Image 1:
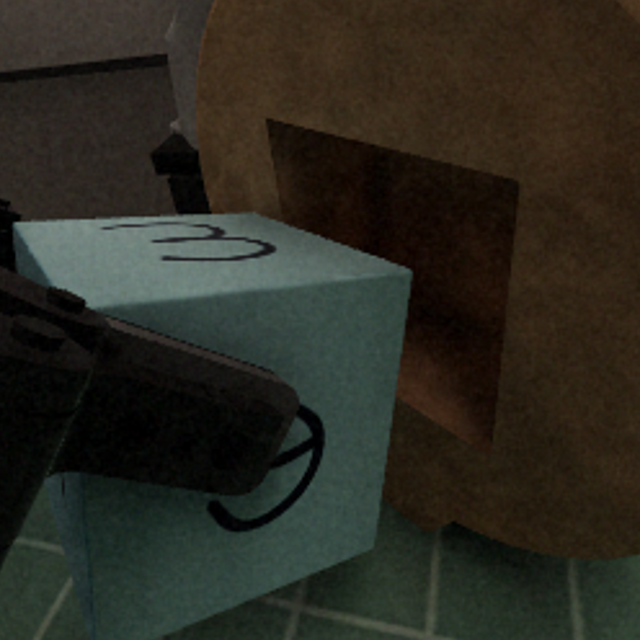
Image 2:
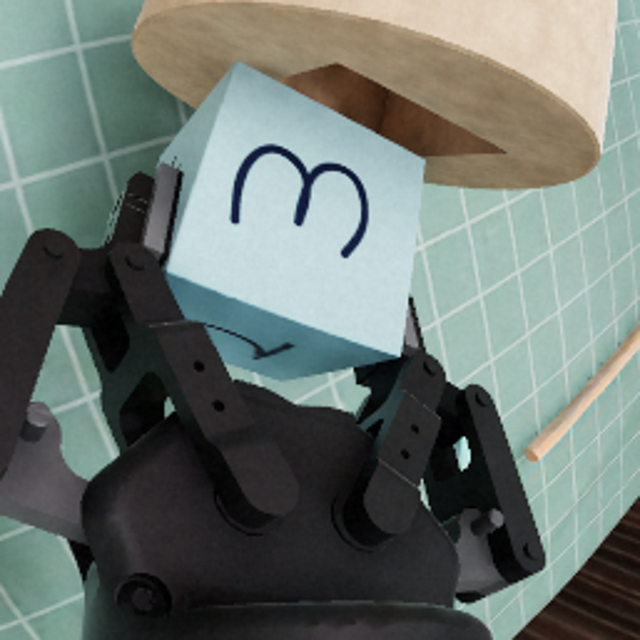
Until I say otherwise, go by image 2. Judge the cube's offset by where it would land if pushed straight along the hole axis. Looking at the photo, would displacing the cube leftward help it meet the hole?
No
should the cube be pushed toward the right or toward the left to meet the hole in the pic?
toward the right
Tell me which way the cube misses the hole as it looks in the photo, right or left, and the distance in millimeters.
Left, 21 millimeters
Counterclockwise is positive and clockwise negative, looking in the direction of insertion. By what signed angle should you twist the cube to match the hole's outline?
-8°
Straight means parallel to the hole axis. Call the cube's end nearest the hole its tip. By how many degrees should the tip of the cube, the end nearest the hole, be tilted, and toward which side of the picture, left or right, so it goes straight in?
2° to the right
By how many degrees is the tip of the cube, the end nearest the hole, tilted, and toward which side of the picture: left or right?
2° to the left
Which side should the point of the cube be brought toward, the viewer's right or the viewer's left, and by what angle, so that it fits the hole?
The viewer's right, 2°
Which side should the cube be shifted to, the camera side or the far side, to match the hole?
The camera side, 13 mm.
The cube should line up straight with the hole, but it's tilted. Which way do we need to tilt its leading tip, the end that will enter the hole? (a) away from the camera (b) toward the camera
b
